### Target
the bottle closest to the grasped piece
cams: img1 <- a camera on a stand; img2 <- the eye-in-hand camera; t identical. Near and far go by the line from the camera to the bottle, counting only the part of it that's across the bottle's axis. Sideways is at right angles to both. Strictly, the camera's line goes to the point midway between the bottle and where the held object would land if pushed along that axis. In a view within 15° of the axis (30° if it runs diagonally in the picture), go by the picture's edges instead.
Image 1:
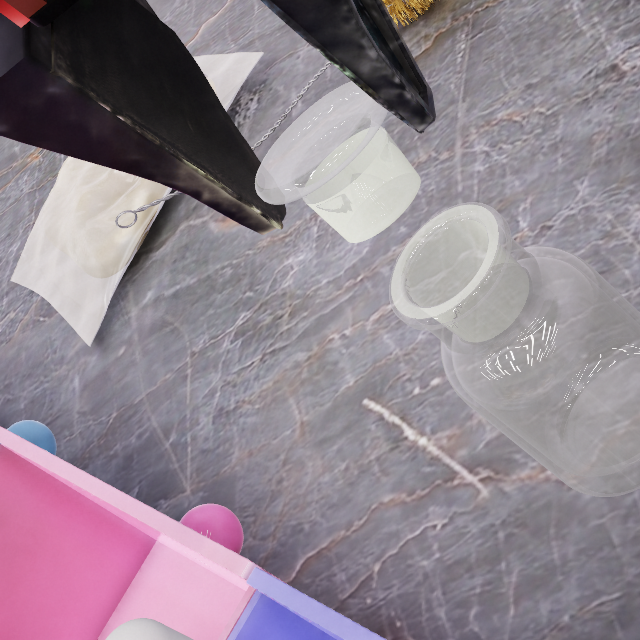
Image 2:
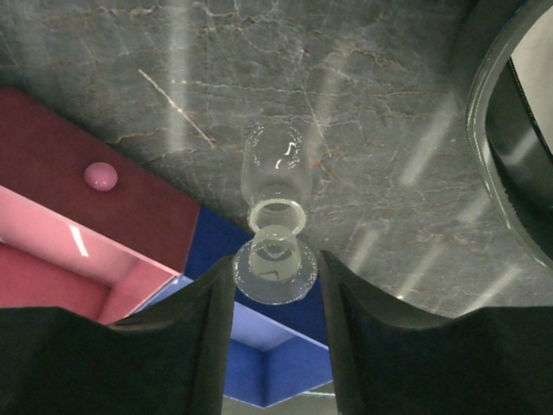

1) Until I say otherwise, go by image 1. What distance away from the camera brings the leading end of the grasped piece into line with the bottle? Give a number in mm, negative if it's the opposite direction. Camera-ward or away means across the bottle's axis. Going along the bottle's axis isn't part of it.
-3
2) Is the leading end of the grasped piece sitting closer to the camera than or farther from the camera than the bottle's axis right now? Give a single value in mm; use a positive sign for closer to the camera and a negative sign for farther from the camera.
-3
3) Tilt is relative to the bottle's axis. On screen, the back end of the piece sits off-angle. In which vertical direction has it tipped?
Up
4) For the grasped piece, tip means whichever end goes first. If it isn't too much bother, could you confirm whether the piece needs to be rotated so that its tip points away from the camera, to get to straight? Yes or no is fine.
Yes
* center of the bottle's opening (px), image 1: [444, 260]
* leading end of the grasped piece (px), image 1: [382, 207]
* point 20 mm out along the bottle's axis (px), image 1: [391, 214]
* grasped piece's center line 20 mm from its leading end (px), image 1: [327, 146]
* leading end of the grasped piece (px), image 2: [274, 243]
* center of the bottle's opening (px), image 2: [277, 220]
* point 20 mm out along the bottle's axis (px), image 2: [278, 246]
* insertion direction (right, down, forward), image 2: [-0.02, -0.65, 0.76]
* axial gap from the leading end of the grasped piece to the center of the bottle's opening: 21 mm
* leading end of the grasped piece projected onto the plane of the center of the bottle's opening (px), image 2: [274, 216]
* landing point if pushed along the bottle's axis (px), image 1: [437, 255]
